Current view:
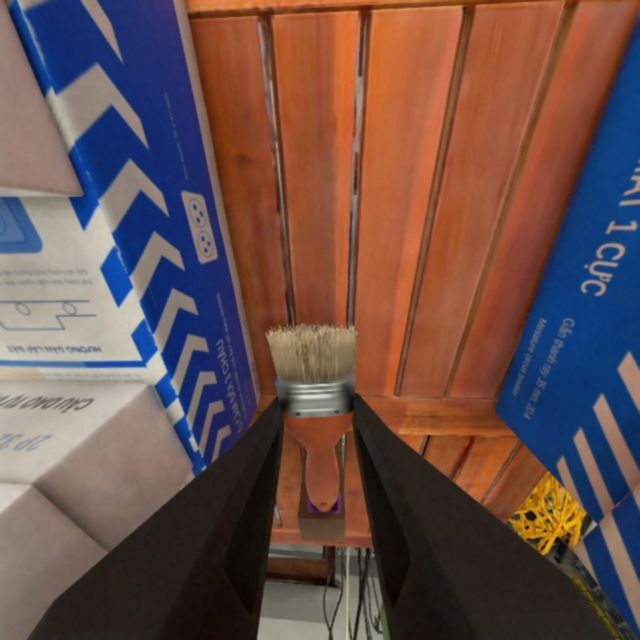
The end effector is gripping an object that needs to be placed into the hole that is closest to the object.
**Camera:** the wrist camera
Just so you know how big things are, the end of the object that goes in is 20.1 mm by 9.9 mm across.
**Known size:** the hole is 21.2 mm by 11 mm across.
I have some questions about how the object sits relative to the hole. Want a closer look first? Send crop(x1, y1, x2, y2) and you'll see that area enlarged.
crop(280, 440, 380, 540)
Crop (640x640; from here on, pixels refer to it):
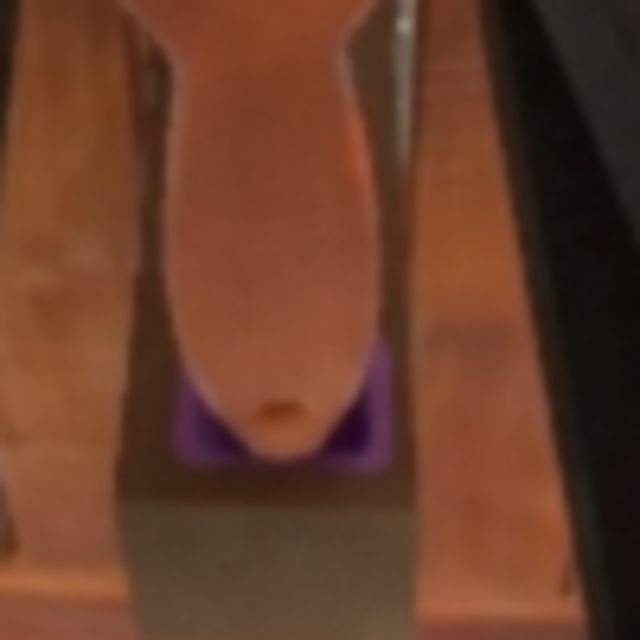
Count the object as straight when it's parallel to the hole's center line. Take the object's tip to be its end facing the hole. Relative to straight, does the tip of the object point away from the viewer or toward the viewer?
away
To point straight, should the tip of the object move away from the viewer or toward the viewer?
toward
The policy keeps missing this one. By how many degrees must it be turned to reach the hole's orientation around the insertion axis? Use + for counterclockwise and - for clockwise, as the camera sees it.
-4°
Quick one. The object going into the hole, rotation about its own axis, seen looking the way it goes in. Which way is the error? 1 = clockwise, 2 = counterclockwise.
2
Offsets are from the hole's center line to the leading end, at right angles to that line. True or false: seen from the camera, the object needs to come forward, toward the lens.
False
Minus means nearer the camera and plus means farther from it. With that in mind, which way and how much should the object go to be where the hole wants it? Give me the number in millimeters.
+3.1 mm
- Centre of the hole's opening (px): (283, 396)
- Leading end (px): (284, 421)
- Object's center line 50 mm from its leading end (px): (270, 213)
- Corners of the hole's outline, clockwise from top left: (201, 340), (368, 345), (371, 456), (194, 450)
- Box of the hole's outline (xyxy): [194, 340, 371, 456]
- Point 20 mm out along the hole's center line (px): (278, 308)
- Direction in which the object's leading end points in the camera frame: [0.04, 0.87, 0.49]
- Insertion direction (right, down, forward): [0.04, 0.90, 0.43]
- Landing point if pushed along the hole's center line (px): (285, 428)
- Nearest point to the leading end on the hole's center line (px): (283, 389)
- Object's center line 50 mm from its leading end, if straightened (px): (270, 177)
